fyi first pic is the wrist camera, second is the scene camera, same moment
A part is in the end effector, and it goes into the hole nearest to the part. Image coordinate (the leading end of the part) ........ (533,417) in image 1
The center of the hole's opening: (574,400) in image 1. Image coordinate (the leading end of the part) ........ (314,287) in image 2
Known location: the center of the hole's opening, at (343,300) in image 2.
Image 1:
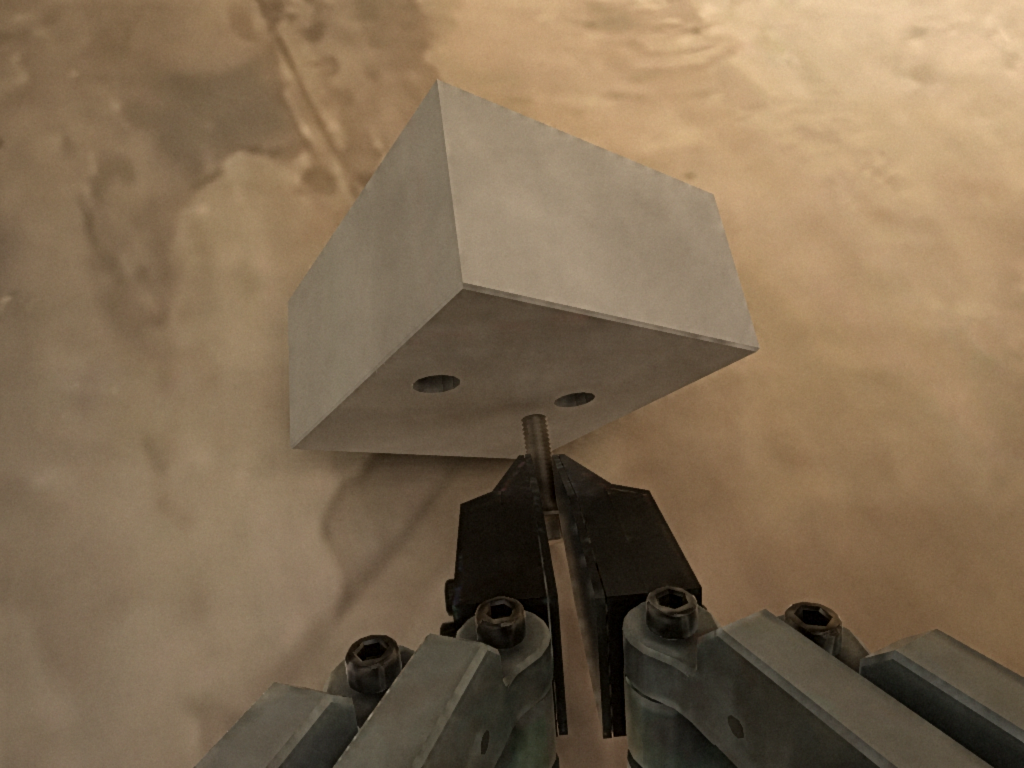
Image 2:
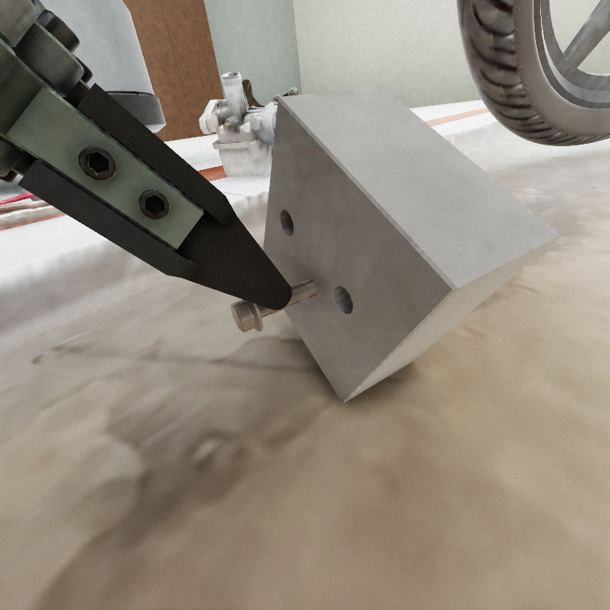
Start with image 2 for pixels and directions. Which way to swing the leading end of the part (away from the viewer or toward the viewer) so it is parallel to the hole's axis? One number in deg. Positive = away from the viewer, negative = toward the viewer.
+1
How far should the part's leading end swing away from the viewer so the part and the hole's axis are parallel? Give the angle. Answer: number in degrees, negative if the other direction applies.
+1
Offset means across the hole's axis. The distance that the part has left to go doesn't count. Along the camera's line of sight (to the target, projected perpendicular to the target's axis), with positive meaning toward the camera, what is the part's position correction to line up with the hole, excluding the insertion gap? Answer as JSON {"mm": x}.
{"mm": 7.1}
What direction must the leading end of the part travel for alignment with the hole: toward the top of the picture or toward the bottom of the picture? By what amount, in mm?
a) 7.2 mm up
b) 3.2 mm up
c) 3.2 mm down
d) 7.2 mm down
d
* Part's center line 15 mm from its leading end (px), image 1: (543,486)
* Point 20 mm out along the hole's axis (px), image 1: (590,488)
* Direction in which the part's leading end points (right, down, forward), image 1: [-0.13, -0.93, 0.35]
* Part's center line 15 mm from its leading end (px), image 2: (272,303)
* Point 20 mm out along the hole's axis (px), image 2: (285,325)
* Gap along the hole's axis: 3.6 mm
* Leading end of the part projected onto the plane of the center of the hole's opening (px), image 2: (323,283)
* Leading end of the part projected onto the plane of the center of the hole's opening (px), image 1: (531,401)
